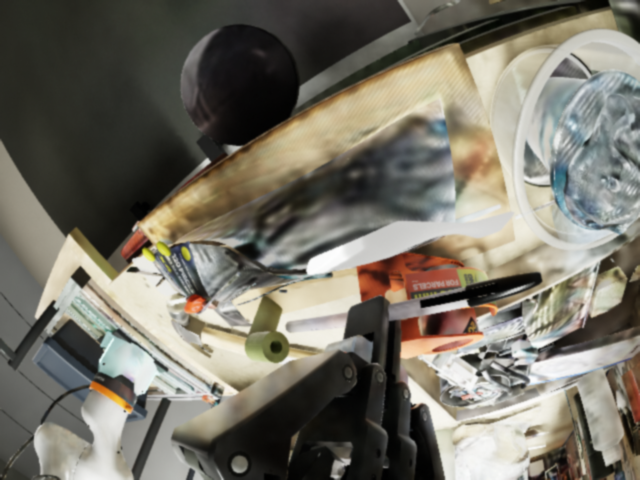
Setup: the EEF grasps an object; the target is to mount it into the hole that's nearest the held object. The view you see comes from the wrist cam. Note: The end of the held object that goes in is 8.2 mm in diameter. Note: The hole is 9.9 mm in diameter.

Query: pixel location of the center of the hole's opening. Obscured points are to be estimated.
[276, 347]
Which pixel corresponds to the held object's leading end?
[289, 326]
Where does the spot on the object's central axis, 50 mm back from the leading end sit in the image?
[343, 320]
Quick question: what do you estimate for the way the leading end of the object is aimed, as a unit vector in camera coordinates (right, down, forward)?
[-0.67, 0.30, 0.68]
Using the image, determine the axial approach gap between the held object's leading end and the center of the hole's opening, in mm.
12.0 mm
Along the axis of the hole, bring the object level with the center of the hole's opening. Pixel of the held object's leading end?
[280, 328]
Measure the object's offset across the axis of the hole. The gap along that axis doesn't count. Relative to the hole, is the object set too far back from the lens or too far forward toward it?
Too far back from the lens, 4.5 mm.
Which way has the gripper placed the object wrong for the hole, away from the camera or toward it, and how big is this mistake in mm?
Away from the camera, 4.5 mm.
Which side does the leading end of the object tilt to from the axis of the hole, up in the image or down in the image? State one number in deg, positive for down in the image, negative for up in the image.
0
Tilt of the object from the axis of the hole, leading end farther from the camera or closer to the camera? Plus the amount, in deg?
closer, 1°
